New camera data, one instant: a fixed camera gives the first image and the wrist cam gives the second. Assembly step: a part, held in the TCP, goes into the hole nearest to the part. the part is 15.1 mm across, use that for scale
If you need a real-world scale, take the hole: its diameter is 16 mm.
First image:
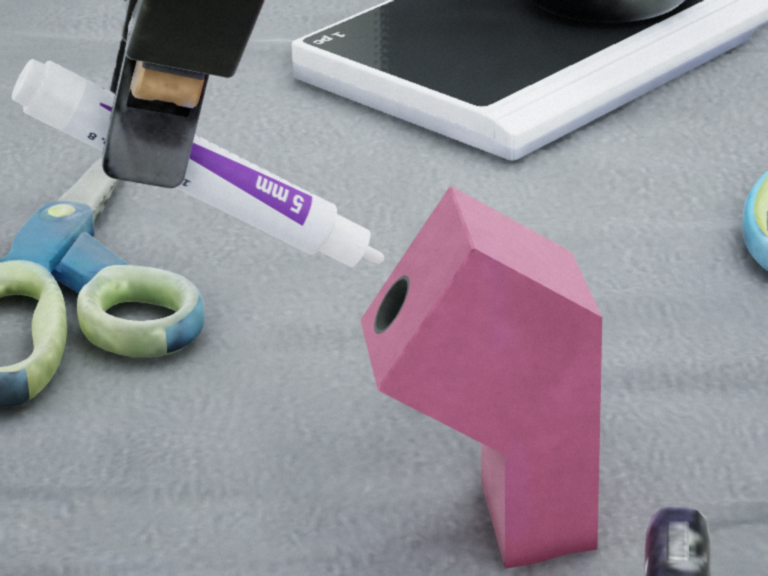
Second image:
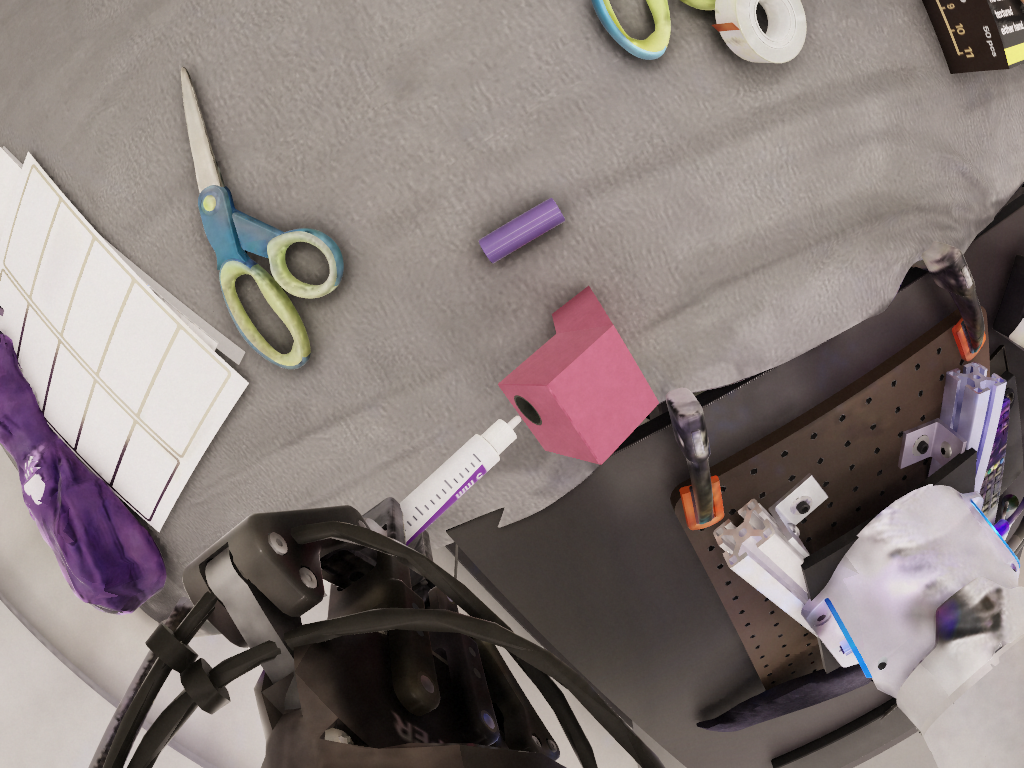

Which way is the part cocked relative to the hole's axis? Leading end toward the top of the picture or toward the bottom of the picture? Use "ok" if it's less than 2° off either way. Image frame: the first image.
ok
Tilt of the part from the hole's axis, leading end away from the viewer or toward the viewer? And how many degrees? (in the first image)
away, 1.0°
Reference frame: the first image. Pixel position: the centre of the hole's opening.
(391, 304)
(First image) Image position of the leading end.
(383, 260)
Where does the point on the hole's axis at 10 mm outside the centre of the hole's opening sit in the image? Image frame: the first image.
(361, 288)
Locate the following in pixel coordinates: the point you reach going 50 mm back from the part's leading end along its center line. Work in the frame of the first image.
(226, 181)
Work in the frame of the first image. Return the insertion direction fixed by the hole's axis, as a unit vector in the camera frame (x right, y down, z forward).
[0.84, 0.44, 0.32]
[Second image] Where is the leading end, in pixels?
(520, 416)
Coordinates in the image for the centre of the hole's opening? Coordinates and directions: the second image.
(527, 410)
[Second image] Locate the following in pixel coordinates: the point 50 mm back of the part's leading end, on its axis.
(435, 495)
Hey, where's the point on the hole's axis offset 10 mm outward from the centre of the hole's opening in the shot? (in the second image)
(512, 424)
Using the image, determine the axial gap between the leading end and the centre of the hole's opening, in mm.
8.0 mm
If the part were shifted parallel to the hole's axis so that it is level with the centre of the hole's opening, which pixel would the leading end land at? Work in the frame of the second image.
(532, 405)
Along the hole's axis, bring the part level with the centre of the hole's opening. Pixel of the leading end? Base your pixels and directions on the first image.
(407, 273)
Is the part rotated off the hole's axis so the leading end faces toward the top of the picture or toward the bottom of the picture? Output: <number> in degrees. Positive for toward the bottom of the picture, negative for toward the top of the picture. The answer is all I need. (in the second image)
-0.9
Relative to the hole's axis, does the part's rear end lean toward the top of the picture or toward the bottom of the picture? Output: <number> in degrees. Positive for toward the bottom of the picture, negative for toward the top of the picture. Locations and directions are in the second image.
0.9
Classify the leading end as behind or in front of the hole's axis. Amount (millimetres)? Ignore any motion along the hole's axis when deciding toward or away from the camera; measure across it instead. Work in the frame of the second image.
in front, 9.8 mm
